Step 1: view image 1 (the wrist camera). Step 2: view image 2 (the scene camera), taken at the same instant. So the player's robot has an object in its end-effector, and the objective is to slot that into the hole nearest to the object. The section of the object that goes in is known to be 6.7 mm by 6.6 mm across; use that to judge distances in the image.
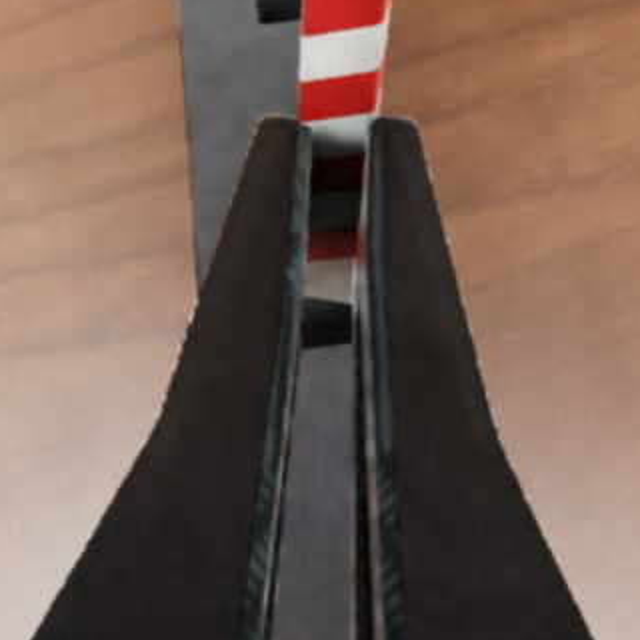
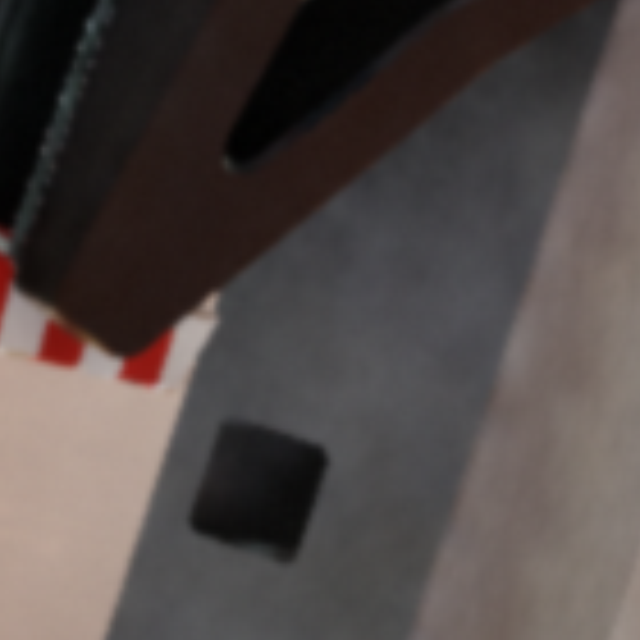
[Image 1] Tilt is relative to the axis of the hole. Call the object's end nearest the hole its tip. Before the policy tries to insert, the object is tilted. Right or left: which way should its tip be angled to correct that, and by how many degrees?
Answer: Right, 6 degrees
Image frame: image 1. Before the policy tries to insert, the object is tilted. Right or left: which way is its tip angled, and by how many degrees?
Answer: Left, 6 degrees
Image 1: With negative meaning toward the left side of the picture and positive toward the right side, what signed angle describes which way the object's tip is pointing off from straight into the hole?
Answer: -6°
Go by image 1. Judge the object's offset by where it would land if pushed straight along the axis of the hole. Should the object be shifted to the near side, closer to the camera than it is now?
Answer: No
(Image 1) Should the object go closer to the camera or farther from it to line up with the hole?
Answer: Farther
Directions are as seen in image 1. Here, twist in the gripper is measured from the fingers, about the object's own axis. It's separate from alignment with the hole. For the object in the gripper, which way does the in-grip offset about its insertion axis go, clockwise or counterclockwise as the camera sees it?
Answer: clockwise
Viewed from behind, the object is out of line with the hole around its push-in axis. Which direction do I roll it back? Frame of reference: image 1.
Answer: Counterclockwise
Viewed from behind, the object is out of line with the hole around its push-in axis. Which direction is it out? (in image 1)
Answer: Clockwise
